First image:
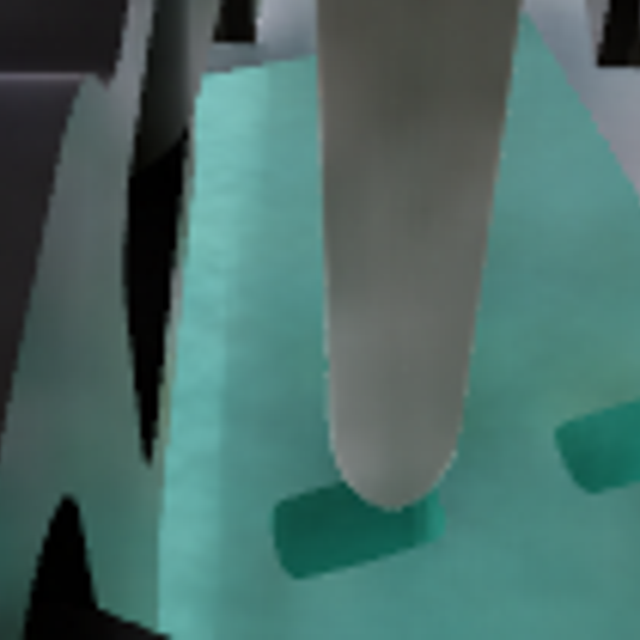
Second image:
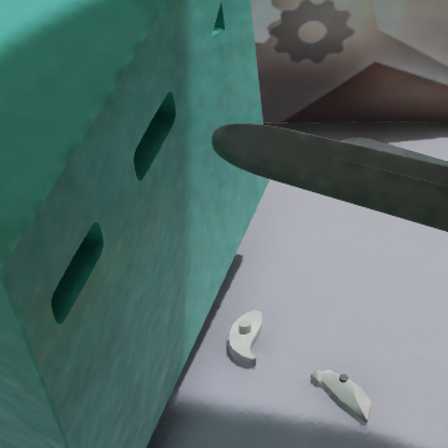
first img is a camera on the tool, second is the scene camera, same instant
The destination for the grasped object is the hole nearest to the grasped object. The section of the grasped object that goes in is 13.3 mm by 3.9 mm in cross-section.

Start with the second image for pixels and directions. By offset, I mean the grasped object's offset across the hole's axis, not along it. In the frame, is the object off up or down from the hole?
up
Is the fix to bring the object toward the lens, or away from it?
Away from the lens, 5 mm.
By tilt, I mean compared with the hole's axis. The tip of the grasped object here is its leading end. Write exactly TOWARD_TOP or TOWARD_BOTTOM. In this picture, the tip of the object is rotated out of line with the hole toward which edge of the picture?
TOWARD_TOP
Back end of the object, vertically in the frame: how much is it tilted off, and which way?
2°, down
